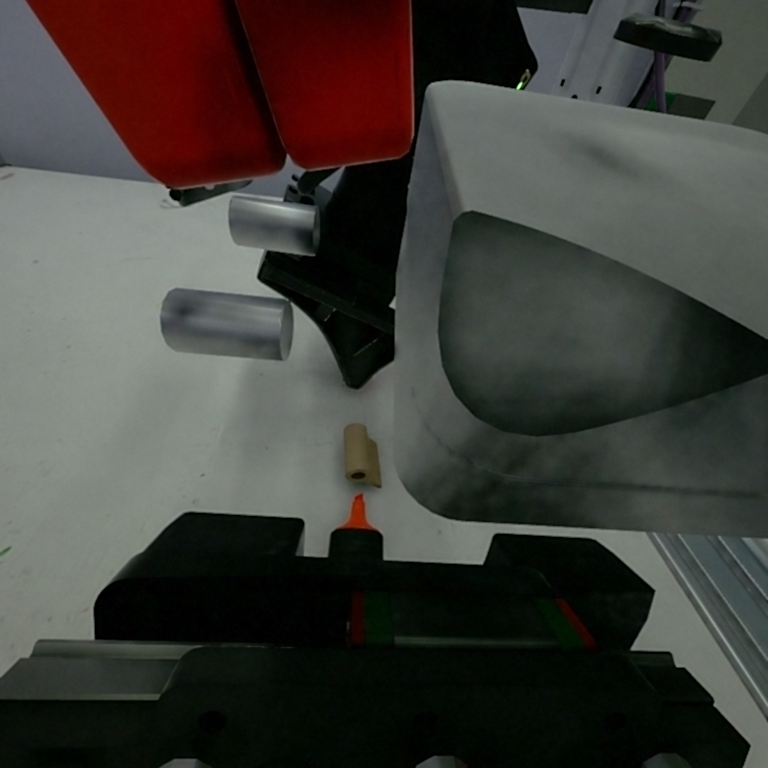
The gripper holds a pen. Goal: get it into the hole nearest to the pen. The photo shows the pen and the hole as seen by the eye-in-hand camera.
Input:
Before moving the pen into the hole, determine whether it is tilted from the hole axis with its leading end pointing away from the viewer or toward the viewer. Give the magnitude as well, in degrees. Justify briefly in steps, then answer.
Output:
Leading end at (359, 494)
30 mm back along its center line: (356, 541)
If it were straight, that would be at (363, 548)
The difference has a component of 4.8 px toward the viewer
At about 0.69 px/mm, that's 4.8 / 0.69 = 7.0 mm
Its tail end leans asin(7.0 / 30) = 13° that way, so its leading end points away from the viewer
Answer: 13° away
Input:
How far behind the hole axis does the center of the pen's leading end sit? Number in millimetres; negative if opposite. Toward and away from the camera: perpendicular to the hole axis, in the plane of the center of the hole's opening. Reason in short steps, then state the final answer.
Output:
Leading end at (359, 494), hole at (358, 475)
Gap along the axis ≈ 12.8 mm
Pushed straight in, it lands at (358, 474)
Its miss has a component of 1.4 px toward the viewer
Scale that way ≈ 0.82 px/mm
Offset = 1.4 / 0.82 = 1.7 mm
Answer: -1.7
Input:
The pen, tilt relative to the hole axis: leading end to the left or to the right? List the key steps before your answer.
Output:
Leading end at (359, 494)
30 mm back along its center line: (356, 541)
If it were straight, that would be at (363, 548)
The difference has a component of 5.7 px to the left
At about 1.95 px/mm, that's 5.7 / 1.95 = 2.9 mm
Its tail end leans asin(2.9 / 30) = 6° that way, so its leading end points to the right
Answer: Right
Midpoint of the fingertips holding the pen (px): (353, 609)
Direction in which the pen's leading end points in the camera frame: [-0.02, -0.53, 0.85]
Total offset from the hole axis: 1.7 mm
